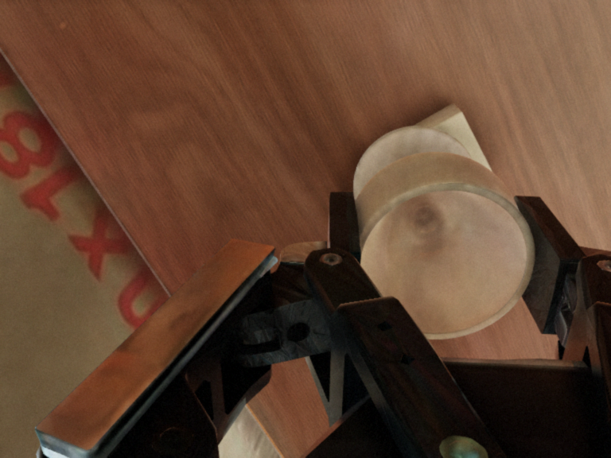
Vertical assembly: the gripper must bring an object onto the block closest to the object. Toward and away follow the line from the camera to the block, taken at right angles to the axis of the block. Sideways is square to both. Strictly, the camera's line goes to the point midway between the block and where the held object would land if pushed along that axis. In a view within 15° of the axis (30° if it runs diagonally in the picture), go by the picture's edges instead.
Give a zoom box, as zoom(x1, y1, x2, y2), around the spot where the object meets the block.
zoom(270, 30, 590, 350)
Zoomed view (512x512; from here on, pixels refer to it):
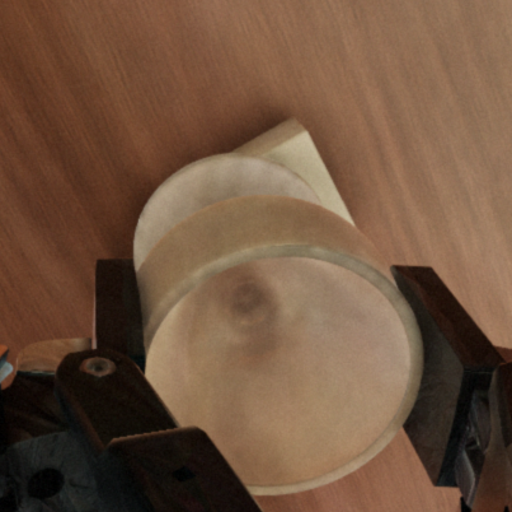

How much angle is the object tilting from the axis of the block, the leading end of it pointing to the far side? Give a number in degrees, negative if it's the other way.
-2

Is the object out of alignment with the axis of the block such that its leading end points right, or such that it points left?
right
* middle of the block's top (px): (275, 221)
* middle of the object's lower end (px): (229, 244)
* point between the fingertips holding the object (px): (252, 305)
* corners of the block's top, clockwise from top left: (183, 198), (307, 128), (365, 243), (245, 306)
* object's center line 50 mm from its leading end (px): (268, 356)
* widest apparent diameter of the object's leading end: 196 px
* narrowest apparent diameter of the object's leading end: 175 px
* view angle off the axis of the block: 21°
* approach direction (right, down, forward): [0.03, -0.40, 0.91]
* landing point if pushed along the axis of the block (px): (226, 239)
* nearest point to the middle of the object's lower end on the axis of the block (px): (278, 226)
